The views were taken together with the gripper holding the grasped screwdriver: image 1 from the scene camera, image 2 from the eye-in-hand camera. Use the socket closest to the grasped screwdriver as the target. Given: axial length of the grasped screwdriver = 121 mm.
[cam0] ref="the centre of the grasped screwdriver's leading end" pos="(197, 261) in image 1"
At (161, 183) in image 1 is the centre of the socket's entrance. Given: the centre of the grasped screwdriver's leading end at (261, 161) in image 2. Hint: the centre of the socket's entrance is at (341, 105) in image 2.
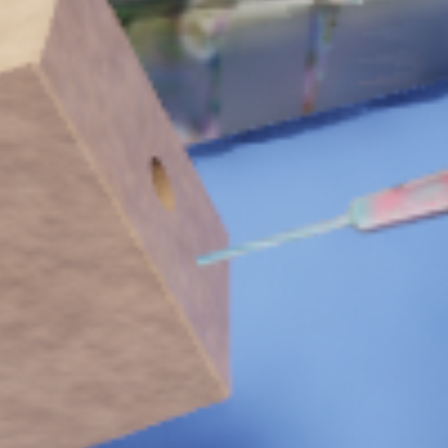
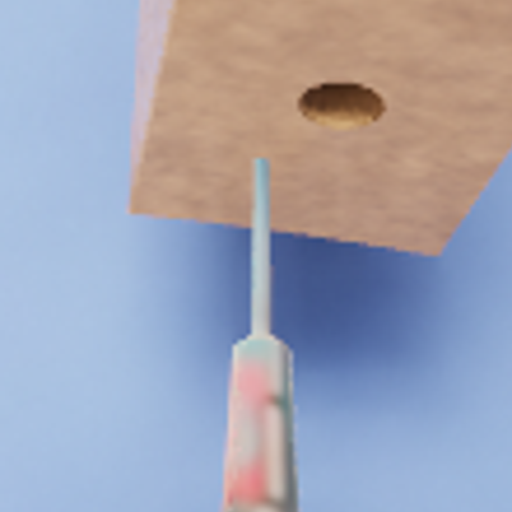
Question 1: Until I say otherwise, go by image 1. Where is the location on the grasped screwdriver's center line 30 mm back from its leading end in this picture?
(442, 193)
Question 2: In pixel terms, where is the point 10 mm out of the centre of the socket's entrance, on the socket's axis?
(244, 156)
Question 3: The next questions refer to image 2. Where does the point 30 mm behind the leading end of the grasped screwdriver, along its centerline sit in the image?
(261, 465)
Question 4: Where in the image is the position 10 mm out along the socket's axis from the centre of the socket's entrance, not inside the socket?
(344, 195)
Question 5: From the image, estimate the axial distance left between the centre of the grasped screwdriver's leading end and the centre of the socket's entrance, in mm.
0.8 mm
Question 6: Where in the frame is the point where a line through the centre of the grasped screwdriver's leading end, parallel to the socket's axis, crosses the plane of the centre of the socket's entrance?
(261, 154)
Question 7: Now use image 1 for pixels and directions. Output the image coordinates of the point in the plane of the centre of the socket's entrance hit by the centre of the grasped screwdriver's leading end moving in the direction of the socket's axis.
(191, 263)
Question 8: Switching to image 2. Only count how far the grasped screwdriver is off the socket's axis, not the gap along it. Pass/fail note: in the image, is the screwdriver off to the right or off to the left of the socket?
Off to the left
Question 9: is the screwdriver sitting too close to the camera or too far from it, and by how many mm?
too far from the camera, 7.5 mm
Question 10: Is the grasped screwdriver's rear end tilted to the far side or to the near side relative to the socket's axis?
Far side
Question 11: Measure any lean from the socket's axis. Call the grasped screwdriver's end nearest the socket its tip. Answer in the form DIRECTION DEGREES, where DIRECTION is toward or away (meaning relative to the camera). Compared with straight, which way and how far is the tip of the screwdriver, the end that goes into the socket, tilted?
toward 5
